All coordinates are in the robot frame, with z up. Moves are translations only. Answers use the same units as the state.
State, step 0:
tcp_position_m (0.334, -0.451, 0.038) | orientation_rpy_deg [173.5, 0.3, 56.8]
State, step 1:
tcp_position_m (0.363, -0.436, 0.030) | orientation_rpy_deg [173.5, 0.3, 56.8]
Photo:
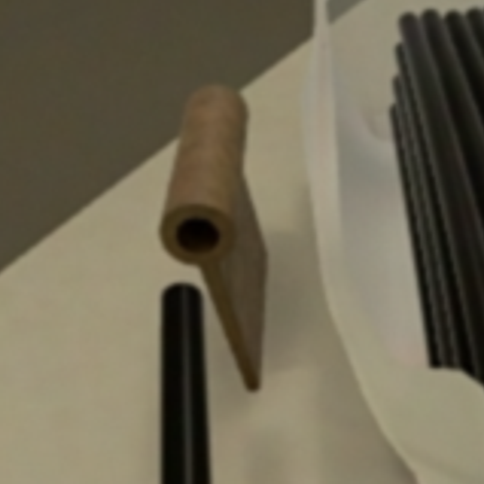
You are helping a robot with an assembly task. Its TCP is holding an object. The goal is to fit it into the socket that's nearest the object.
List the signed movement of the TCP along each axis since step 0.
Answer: (0.029, 0.015, -0.008)

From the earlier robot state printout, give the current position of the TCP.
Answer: (0.363, -0.436, 0.030)
